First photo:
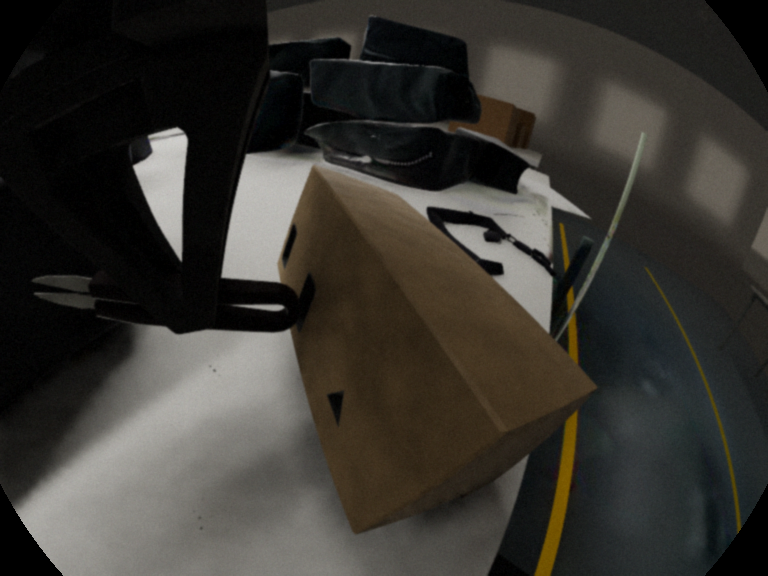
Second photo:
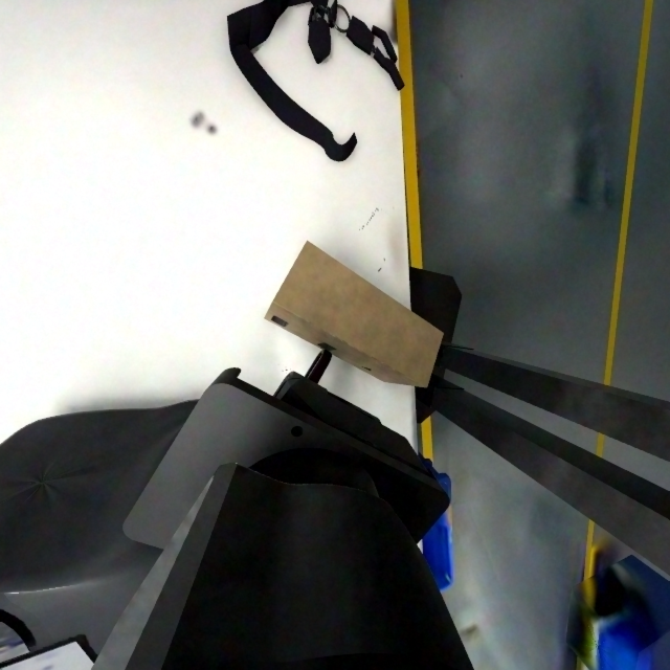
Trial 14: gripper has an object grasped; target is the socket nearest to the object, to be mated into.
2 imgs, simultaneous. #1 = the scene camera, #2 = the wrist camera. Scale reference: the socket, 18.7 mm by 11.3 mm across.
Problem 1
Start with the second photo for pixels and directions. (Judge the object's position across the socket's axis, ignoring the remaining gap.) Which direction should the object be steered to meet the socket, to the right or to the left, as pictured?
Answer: It should be steered to the left.
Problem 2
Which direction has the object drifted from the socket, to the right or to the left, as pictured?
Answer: It has drifted to the right.
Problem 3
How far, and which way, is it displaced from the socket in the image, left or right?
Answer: 2.4 mm right
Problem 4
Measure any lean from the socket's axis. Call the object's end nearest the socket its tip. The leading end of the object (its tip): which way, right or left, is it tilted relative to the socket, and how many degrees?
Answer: Right, 6°
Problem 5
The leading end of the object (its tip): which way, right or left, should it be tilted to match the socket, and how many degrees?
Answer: Left, 6°
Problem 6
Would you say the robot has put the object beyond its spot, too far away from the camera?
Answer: Yes
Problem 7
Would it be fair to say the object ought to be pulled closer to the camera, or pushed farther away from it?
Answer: pulled
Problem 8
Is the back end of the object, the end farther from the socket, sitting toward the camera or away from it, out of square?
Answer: Away from it
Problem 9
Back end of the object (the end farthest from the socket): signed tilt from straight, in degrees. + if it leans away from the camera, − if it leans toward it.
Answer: 7°
